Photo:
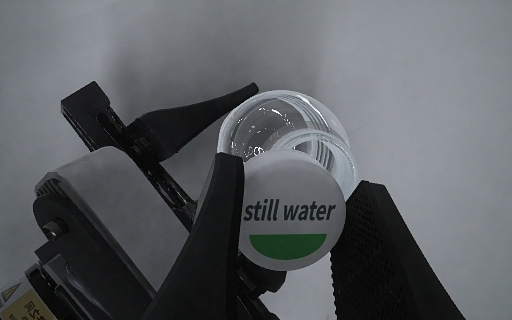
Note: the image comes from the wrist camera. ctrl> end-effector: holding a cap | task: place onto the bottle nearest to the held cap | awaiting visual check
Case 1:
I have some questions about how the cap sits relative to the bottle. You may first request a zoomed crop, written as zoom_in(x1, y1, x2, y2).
zoom_in(140, 40, 390, 290)
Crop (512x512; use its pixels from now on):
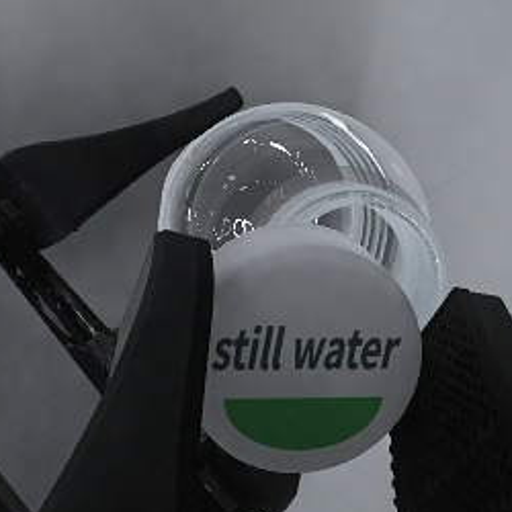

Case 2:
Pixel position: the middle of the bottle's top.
(360, 282)

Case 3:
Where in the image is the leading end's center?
(287, 333)

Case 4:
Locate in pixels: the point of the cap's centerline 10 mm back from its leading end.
(303, 359)

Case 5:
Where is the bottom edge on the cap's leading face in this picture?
(283, 437)

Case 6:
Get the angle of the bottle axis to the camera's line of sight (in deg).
14 degrees

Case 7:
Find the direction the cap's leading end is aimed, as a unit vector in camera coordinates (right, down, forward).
[-0.15, -0.25, 0.96]

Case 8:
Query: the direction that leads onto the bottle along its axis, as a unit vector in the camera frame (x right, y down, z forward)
[-0.07, -0.10, 0.99]

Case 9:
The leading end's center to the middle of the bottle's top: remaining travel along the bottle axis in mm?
Unclear from nearly end-on: probably 0 to 10 mm. A look from the side would settle it.

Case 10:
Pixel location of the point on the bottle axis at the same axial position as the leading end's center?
(365, 285)

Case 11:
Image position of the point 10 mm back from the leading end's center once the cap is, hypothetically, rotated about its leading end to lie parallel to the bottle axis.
(297, 348)

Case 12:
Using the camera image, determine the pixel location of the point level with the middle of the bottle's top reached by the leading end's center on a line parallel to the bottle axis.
(284, 328)

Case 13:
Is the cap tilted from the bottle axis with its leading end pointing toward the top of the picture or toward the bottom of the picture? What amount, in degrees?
up, 9 degrees

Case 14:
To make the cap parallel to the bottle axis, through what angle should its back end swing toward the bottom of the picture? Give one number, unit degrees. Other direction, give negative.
-9

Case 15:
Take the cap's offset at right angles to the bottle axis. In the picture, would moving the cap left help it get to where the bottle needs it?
No

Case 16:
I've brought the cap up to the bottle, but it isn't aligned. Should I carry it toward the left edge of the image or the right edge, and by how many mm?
The right edge, 11 mm

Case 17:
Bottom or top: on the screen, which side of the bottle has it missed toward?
bottom

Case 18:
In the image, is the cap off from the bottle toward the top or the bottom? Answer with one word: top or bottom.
bottom

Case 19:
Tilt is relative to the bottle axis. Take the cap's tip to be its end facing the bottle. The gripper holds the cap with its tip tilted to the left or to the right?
The tip is tilted to the left.

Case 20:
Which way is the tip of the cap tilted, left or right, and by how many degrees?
Left, 5 degrees
